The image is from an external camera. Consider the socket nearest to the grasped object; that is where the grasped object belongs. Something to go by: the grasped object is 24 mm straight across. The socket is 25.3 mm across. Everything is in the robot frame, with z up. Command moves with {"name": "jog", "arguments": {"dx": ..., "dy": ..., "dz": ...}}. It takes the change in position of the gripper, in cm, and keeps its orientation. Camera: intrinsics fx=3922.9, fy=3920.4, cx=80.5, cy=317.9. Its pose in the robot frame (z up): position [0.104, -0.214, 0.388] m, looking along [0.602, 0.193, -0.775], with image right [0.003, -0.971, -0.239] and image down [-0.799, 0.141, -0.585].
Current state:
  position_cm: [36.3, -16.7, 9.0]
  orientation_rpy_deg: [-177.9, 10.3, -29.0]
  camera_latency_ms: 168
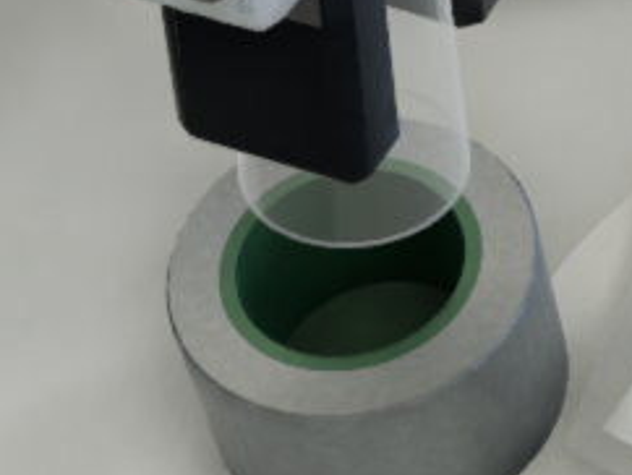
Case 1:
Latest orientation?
[-177.9, 10.3, -29.0]
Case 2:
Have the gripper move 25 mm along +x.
{"name": "jog", "arguments": {"dx": 2.5, "dy": 0.0, "dz": 0.0}}
